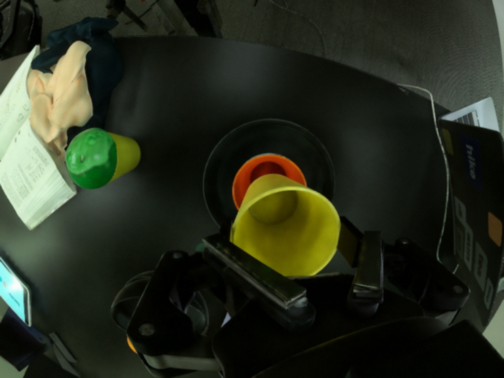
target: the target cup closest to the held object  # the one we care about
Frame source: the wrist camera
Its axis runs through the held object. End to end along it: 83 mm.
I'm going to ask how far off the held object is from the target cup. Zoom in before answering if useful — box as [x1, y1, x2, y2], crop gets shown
[210, 130, 360, 280]
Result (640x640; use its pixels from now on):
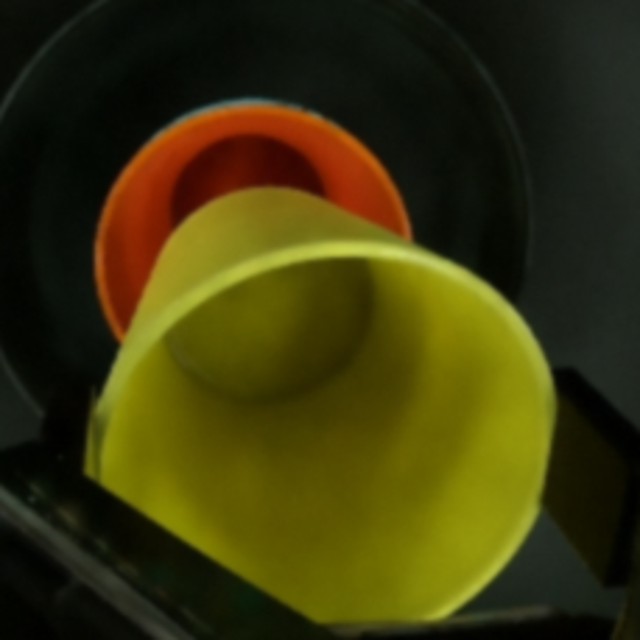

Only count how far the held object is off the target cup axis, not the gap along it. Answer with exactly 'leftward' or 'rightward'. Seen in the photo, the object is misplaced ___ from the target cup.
rightward

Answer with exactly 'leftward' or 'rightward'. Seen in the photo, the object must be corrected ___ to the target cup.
leftward

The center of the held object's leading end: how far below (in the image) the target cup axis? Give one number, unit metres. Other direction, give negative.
0.0063

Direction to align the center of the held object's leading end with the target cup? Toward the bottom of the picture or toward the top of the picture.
up

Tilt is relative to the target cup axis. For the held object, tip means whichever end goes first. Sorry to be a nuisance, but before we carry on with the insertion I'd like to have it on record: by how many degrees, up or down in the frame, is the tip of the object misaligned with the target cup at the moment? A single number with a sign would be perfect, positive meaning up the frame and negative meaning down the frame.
+6°

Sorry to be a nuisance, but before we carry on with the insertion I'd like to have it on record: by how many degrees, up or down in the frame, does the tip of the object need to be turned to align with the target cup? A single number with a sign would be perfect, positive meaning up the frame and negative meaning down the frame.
-6°

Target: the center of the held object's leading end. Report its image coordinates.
[264, 298]

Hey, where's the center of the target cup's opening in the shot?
[254, 265]

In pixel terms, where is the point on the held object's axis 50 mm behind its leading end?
[298, 388]

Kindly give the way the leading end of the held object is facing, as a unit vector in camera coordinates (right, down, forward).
[-0.05, -0.30, 0.95]

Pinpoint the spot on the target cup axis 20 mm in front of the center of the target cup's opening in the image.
[256, 284]

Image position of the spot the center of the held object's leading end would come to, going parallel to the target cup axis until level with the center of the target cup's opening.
[263, 290]
